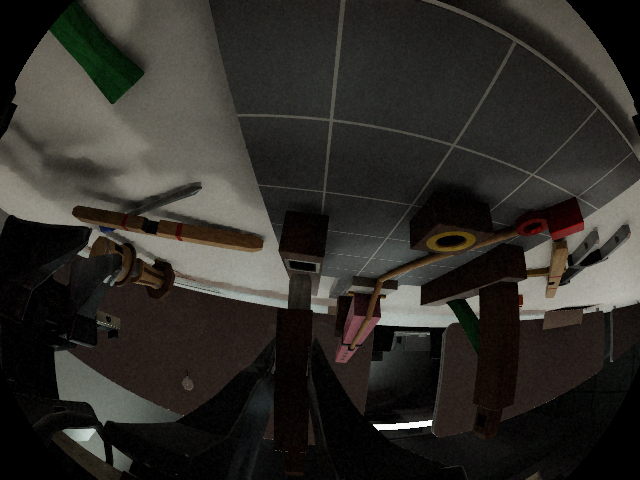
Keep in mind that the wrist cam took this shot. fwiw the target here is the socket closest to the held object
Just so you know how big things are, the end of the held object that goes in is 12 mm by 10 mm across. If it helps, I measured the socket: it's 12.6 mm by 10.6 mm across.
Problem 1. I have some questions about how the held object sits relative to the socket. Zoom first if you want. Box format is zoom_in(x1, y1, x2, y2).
zoom_in(240, 230, 390, 380)
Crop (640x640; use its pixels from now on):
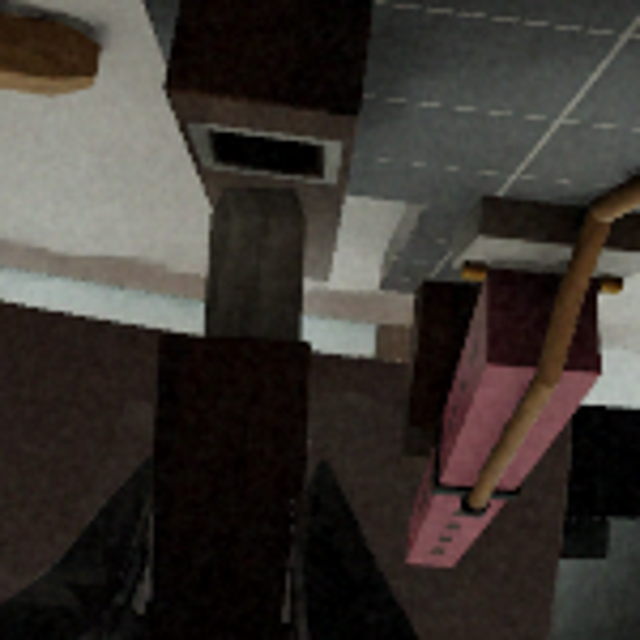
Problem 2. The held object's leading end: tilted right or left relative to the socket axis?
left
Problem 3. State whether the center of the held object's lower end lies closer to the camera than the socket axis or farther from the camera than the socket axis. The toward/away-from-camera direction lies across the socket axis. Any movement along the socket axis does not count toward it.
farther
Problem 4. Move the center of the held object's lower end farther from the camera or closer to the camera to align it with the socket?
closer
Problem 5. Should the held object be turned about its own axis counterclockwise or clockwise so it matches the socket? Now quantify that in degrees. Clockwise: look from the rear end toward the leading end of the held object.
0 degrees
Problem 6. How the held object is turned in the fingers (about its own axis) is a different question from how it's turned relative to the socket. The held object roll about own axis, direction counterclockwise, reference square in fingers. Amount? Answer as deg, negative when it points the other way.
-2
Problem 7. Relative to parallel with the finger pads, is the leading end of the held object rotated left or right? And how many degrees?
0 degrees
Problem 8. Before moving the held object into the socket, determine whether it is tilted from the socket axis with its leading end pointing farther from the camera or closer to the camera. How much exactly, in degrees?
closer, 3 degrees
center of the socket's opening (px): (266, 155)
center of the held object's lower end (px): (261, 195)
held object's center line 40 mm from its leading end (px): (245, 558)
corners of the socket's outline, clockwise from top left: (208, 130), (320, 145), (318, 177), (219, 164)
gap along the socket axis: 3.3 mm
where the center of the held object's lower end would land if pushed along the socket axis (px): (266, 166)
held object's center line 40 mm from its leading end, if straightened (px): (210, 557)
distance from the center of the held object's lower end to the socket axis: 4.7 mm
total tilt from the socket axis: 6 degrees
